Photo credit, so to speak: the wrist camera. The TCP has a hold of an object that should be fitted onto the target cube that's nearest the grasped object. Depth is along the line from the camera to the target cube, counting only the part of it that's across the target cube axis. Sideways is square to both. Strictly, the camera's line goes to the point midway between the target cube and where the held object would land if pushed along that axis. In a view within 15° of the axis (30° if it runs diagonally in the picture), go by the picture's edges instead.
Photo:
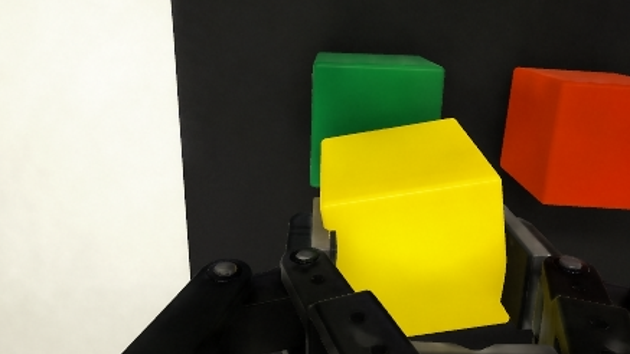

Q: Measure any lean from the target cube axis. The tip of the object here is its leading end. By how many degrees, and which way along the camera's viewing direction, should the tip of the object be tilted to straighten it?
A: 6° away from the camera
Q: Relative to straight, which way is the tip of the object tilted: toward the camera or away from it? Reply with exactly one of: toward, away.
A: toward
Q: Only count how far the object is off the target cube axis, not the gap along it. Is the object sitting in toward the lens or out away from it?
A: out
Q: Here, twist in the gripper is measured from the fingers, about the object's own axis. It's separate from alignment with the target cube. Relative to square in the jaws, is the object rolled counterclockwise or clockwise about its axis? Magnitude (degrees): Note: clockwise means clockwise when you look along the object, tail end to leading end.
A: 12° counterclockwise
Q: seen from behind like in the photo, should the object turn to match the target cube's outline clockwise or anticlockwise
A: clockwise
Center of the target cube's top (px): (375, 129)
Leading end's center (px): (395, 187)
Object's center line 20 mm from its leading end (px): (404, 213)
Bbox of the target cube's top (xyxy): [309, 62, 446, 192]
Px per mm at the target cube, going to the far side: 2.5
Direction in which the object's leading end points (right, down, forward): [-0.01, -0.34, 0.94]
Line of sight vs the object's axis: 28°
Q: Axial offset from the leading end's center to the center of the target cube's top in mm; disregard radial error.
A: Can't tell exactly when looking along the axis: probably 0 to 14 mm. A side view would settle it.
